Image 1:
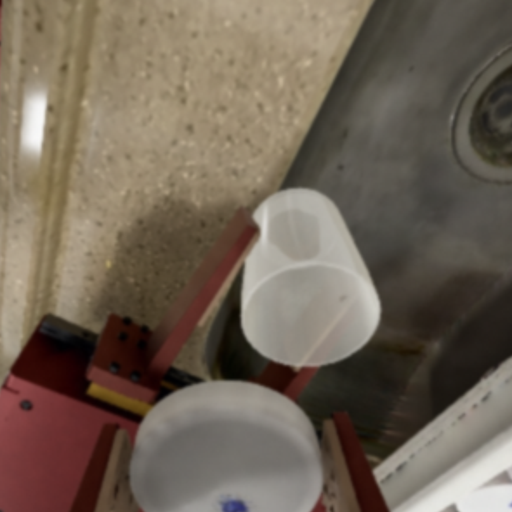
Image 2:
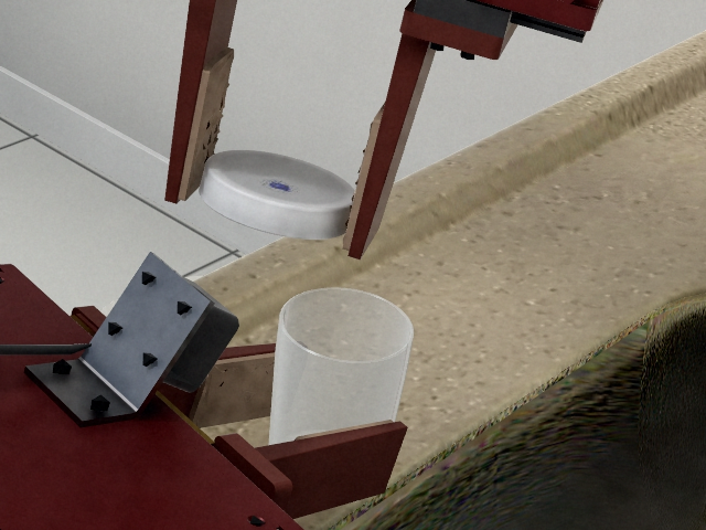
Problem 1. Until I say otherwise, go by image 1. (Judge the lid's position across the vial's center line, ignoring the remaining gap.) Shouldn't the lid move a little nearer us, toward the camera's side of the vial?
Yes
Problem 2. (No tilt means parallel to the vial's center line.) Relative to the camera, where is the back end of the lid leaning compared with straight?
Toward the camera
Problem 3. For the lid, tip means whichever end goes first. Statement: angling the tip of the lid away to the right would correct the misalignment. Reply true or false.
true
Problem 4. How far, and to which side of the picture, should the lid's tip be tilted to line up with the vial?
4° to the right
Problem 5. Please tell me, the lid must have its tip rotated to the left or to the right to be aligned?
To the right.
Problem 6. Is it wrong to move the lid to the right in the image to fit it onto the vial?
No
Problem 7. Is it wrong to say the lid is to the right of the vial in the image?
Yes
